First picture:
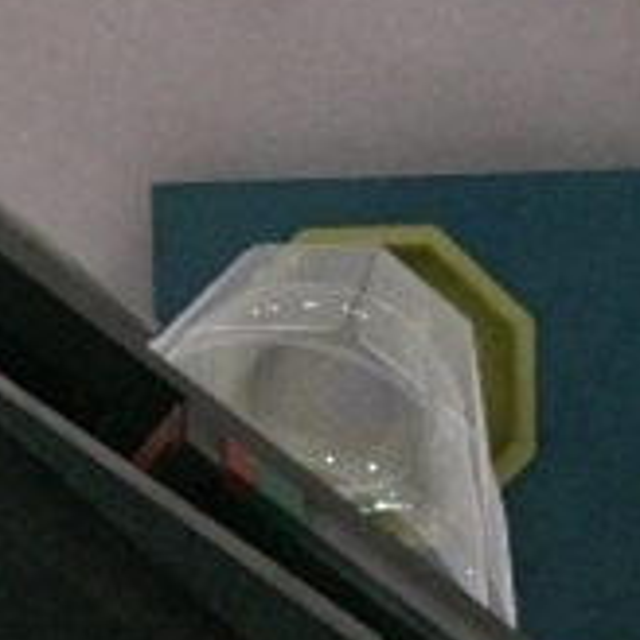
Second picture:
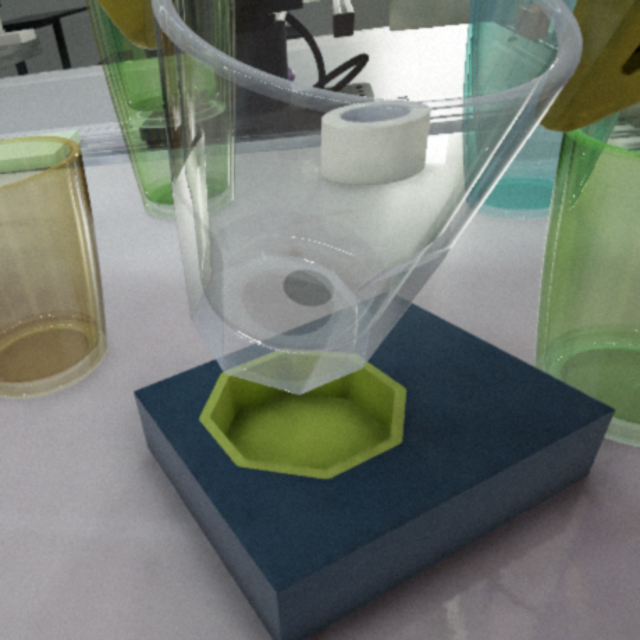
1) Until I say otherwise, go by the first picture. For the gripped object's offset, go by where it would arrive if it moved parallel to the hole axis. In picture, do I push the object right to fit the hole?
Yes
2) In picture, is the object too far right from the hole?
No
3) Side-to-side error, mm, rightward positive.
-2.3 mm
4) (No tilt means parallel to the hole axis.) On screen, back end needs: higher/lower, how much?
Higher, 21°
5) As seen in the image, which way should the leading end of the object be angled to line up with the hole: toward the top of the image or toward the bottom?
bottom
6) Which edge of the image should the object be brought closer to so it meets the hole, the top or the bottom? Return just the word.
bottom
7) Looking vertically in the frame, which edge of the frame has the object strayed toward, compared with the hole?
The top edge
